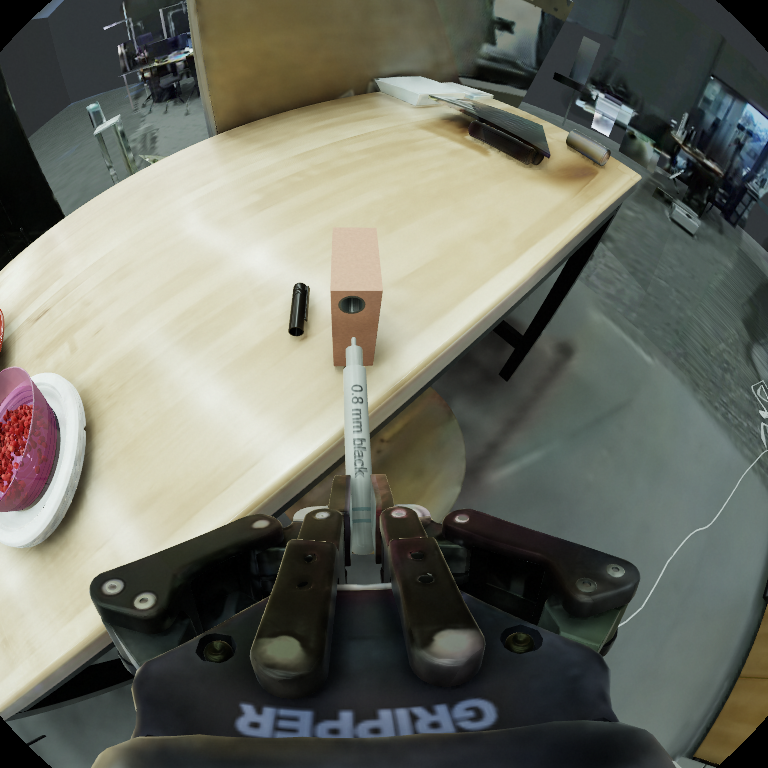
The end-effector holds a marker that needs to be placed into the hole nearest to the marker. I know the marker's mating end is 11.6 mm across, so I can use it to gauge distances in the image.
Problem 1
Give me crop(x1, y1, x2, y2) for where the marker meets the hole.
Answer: crop(300, 270, 430, 400)
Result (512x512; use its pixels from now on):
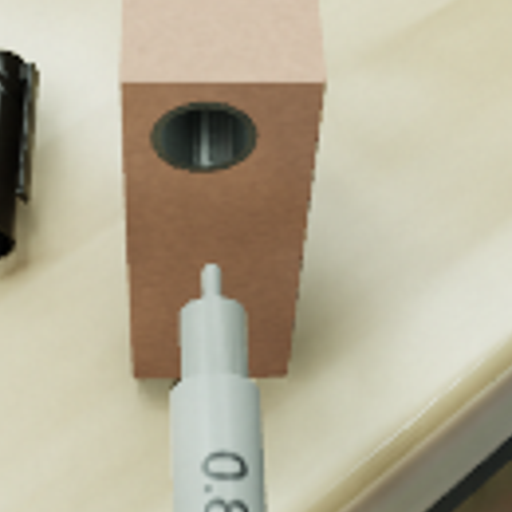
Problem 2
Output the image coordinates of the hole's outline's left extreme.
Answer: [160, 139]
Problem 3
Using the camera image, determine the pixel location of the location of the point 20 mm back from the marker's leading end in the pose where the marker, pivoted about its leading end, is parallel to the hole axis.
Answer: [216, 391]
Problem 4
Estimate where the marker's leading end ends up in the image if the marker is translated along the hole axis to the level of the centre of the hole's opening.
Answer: [208, 147]
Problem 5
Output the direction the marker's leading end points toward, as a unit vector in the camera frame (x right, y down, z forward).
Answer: [-0.07, -0.88, 0.47]
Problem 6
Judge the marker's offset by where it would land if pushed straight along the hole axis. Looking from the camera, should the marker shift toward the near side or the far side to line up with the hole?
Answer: Near side
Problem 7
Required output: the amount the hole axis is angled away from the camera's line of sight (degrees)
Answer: 48
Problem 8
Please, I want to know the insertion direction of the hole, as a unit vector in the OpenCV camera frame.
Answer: [-0.07, -0.87, 0.48]
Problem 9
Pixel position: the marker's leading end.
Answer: [211, 265]
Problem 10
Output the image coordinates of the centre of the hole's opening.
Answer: [204, 138]
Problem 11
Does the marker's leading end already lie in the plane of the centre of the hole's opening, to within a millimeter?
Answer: no
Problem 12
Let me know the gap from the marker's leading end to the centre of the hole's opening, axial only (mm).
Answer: 21
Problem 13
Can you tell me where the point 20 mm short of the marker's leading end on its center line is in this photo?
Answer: [215, 391]
